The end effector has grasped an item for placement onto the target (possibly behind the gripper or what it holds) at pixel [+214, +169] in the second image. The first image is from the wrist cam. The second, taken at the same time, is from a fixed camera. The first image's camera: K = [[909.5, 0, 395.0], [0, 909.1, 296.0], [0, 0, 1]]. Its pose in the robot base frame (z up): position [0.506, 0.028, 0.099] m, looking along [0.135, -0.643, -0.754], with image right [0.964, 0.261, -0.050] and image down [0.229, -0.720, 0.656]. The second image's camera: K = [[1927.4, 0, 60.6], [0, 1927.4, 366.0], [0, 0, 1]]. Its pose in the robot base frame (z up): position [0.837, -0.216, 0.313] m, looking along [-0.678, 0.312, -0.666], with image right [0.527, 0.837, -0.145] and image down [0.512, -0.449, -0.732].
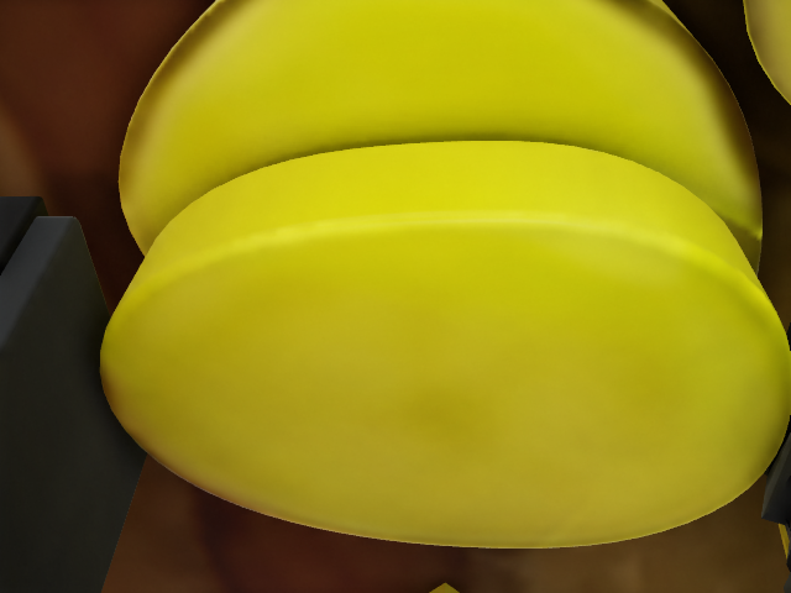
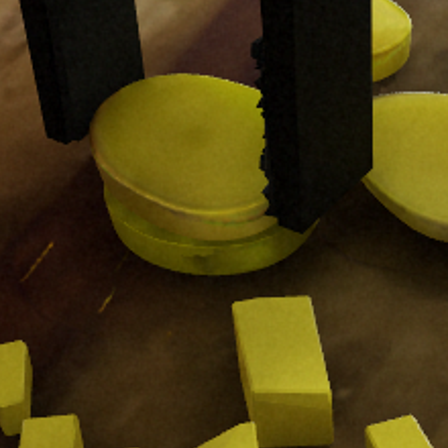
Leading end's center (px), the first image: x=446, y=324
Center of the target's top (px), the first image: x=446, y=258
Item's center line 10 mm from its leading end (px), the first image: x=446, y=412
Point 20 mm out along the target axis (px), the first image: x=443, y=429
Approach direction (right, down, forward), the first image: [0.05, -0.66, 0.75]
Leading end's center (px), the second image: x=200, y=171
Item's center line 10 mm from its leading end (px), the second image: x=194, y=139
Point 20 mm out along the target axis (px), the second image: x=206, y=101
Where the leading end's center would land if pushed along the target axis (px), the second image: x=201, y=181
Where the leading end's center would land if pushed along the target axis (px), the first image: x=446, y=301
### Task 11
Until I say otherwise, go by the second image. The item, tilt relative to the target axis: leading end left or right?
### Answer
Right
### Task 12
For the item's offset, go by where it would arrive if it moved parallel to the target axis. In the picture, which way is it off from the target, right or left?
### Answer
left
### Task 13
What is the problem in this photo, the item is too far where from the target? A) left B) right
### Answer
A
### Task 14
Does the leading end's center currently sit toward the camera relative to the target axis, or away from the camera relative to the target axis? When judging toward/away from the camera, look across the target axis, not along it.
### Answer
Toward
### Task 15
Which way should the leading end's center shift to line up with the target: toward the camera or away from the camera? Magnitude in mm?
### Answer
Away, 3.9 mm
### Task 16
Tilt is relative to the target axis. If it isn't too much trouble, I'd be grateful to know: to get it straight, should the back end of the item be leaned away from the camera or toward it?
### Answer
Away
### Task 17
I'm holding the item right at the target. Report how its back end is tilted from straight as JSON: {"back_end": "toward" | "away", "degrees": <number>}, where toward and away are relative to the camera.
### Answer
{"back_end": "toward", "degrees": 4}
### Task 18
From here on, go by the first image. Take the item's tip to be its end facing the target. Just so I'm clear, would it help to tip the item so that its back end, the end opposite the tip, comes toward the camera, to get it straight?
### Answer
Yes
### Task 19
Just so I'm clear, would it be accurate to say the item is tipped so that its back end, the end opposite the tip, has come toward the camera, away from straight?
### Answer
No
